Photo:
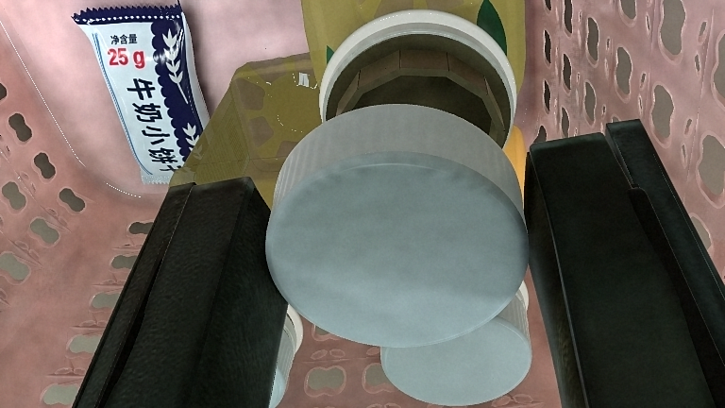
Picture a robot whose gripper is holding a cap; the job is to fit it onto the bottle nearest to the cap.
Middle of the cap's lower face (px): [396, 211]
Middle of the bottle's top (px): [417, 146]
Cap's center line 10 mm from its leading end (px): [395, 254]
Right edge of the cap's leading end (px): [520, 211]
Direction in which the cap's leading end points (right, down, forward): [0.06, -0.62, 0.78]
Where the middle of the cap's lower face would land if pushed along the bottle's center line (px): [398, 136]
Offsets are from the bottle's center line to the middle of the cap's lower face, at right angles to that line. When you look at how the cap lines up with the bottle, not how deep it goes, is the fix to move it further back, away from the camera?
Yes
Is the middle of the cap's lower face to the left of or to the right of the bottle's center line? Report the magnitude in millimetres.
Left, 4 mm
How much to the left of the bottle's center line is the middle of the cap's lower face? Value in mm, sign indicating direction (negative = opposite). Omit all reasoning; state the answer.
4
